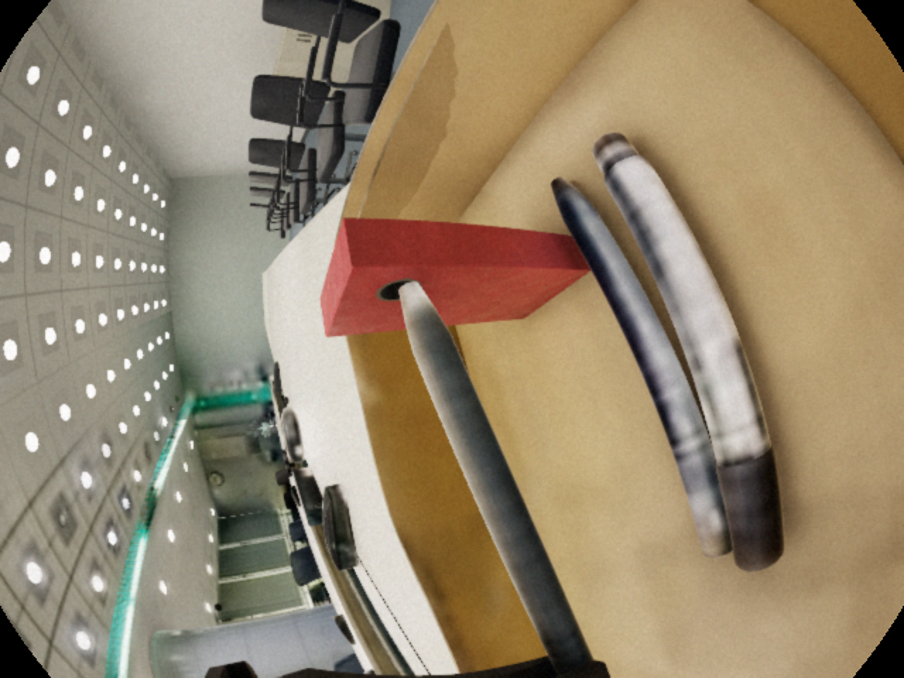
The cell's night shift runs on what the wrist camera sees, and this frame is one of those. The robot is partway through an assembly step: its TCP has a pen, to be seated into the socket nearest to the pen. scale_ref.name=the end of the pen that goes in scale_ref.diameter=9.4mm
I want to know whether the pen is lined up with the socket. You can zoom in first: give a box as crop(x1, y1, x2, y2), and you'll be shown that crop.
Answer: crop(260, 190, 470, 400)
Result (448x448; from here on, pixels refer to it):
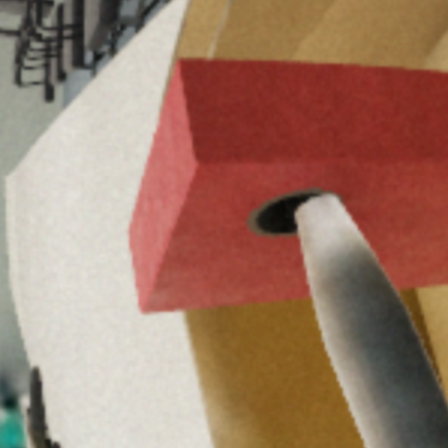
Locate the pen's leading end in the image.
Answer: [316, 207]
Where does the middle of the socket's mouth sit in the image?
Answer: [295, 214]
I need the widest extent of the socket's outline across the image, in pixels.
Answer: 81 px
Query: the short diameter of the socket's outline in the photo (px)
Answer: 35 px
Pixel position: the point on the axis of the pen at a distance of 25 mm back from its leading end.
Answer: [391, 387]
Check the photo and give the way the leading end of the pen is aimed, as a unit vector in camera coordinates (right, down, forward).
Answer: [-0.39, -0.88, 0.26]
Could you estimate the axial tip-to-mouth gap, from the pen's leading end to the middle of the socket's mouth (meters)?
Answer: 0.0033 m
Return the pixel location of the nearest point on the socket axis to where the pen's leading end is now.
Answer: [300, 236]
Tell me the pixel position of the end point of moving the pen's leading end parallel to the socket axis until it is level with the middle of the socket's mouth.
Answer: [310, 184]
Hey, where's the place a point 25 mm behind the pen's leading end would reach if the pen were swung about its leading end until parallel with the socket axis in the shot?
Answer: [366, 395]
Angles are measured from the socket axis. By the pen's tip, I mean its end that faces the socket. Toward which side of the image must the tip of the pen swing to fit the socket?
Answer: Right
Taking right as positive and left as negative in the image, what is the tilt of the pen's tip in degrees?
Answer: -7°
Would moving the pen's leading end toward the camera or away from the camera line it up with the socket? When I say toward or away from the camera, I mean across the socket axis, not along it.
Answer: Away
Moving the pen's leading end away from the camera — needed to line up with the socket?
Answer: Yes
